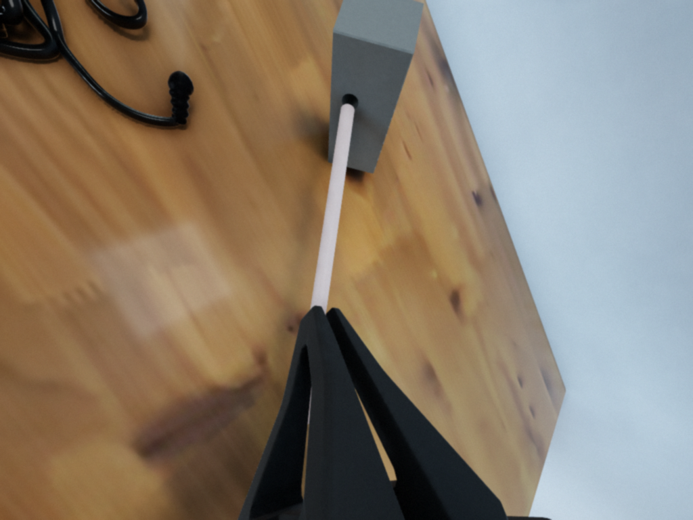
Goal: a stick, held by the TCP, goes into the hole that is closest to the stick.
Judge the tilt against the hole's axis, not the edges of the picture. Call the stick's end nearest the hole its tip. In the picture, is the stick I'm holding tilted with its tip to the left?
Yes
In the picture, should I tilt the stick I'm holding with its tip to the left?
No
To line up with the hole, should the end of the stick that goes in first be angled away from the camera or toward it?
away
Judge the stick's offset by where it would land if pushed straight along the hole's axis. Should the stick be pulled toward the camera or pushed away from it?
pulled
